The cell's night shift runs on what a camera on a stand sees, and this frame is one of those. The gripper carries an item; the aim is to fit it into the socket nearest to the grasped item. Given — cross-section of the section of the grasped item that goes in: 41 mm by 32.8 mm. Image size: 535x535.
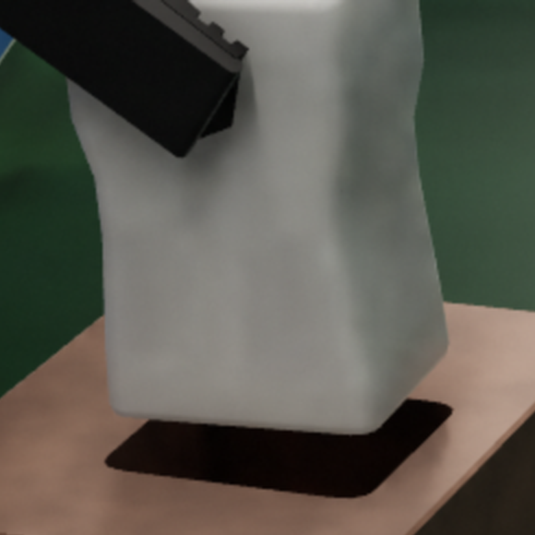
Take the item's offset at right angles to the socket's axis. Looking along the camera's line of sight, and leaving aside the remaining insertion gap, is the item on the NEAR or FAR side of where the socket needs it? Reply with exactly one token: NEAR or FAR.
FAR

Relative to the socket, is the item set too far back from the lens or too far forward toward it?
Too far back from the lens, 1.4 mm.

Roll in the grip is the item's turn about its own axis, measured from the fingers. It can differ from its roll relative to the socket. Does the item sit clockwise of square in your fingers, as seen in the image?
No

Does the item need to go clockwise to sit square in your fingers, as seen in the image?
Yes

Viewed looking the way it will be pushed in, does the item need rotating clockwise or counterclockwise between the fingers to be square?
clockwise

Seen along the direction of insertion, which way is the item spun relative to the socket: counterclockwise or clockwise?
It's spun counterclockwise.

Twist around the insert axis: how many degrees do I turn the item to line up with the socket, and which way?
3°, clockwise

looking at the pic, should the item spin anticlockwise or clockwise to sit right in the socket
clockwise

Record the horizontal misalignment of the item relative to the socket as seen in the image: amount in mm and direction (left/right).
1.0 mm right

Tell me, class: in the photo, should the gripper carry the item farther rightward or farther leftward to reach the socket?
It should carry it farther leftward.
